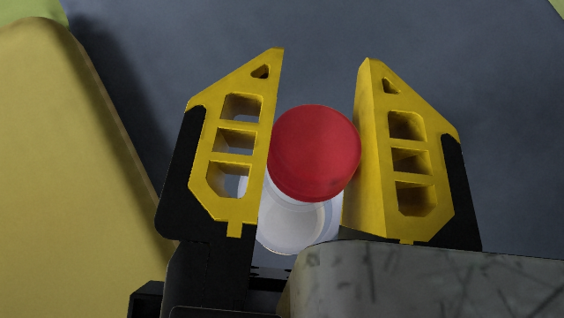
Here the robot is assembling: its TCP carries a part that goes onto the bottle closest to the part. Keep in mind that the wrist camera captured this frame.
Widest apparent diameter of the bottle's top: 75 px
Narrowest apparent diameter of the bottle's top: 72 px

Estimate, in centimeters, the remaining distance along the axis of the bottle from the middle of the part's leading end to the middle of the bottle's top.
Unclear when looking along the axis: roughly 0.00 to 1.00 cm. A side view would help.

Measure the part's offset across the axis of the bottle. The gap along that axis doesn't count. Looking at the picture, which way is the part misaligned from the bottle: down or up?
Down
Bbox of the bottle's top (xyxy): [266, 129, 340, 201]

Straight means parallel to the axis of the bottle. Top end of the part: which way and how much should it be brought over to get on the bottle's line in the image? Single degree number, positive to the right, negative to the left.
-4.8°
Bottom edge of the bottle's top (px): (304, 202)

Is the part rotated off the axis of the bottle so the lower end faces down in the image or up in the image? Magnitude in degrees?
Down, 14.9°

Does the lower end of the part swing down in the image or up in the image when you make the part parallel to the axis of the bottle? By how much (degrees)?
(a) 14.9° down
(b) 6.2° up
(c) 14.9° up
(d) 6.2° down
c
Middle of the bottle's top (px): (303, 164)
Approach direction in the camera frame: [-0.01, 0.23, 0.97]
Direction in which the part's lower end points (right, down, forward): [-0.10, 0.48, 0.87]
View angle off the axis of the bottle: 13.3°
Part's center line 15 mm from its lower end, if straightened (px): (312, 153)
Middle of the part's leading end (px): (309, 163)
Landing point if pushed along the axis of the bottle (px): (307, 166)
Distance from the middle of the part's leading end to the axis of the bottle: 0.18 cm
